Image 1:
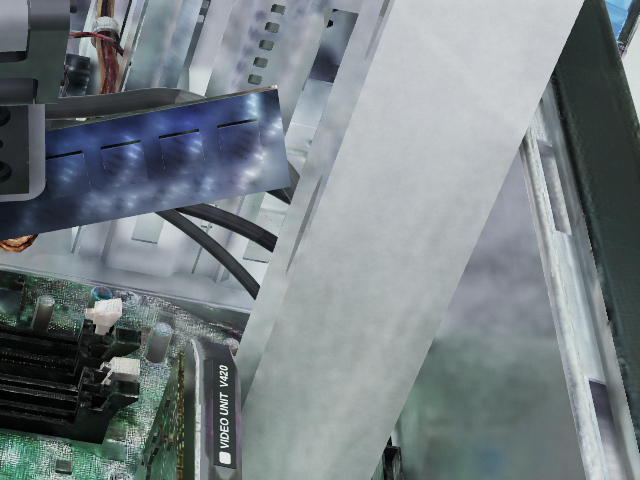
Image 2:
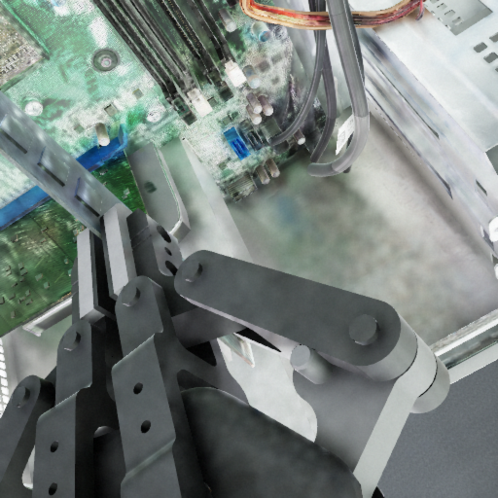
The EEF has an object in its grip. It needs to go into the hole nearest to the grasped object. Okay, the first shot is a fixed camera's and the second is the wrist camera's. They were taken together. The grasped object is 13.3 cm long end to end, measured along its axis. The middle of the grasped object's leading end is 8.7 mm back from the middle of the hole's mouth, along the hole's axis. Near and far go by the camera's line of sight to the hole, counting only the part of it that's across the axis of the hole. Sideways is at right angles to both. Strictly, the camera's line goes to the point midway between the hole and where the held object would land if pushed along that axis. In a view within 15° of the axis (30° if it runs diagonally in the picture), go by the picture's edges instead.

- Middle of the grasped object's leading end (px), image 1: (283, 136)
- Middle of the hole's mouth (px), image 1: (303, 225)
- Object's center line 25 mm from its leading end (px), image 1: (178, 156)
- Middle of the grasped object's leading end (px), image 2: (247, 338)
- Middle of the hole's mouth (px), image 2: (218, 329)
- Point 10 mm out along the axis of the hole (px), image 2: (207, 320)
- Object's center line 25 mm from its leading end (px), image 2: (205, 301)
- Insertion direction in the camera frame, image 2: [0.39, 0.44, 0.81]
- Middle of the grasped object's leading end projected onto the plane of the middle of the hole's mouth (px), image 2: (256, 345)
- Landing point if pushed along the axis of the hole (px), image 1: (319, 143)
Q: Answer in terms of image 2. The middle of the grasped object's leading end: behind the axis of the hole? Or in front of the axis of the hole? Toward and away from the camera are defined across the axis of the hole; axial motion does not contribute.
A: In front
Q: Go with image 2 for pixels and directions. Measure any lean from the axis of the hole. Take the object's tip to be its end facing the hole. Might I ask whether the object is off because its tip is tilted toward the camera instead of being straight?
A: Yes
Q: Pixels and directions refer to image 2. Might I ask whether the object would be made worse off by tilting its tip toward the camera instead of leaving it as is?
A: Yes
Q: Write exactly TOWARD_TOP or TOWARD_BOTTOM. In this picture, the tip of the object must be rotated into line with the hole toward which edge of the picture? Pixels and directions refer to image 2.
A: TOWARD_TOP
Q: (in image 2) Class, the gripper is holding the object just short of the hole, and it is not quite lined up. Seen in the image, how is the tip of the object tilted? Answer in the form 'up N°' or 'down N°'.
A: down 3°
